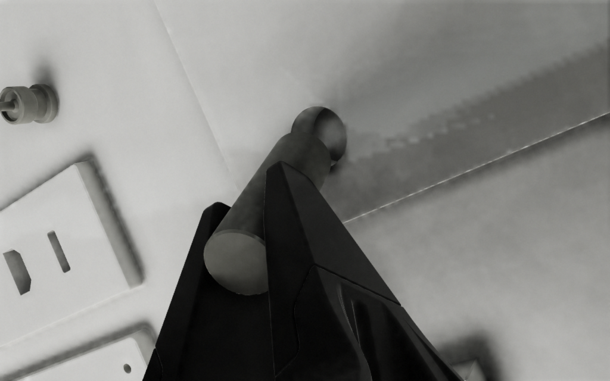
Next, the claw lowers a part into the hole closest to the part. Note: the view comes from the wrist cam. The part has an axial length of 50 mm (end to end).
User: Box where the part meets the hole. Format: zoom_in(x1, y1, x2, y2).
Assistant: zoom_in(120, 0, 410, 290)
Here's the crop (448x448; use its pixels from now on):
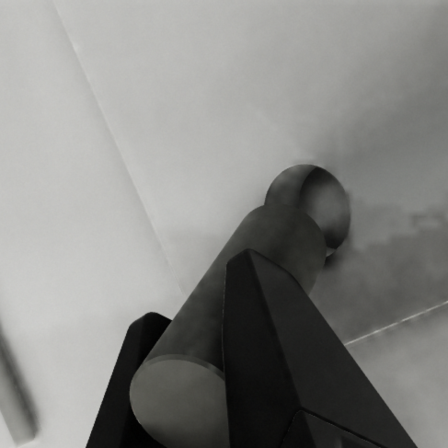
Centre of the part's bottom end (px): (281,245)
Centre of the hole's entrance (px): (305,213)
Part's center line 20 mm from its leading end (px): (249,300)
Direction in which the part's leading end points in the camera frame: [0.25, -0.47, 0.85]
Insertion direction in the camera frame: [0.47, -0.18, 0.87]
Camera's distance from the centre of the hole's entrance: 16.8 cm
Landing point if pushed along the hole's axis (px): (293,241)

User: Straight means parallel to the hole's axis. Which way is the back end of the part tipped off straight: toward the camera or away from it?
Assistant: The back end is tipped toward the camera.

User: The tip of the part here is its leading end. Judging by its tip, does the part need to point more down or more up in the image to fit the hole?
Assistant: down

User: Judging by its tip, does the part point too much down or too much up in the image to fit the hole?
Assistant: up

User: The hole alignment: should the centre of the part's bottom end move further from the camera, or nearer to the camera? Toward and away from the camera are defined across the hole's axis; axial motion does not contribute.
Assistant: Nearer

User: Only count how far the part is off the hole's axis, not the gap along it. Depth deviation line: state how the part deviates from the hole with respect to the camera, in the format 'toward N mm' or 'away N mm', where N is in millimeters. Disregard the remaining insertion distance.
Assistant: away 3.9 mm
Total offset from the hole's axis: 5.9 mm
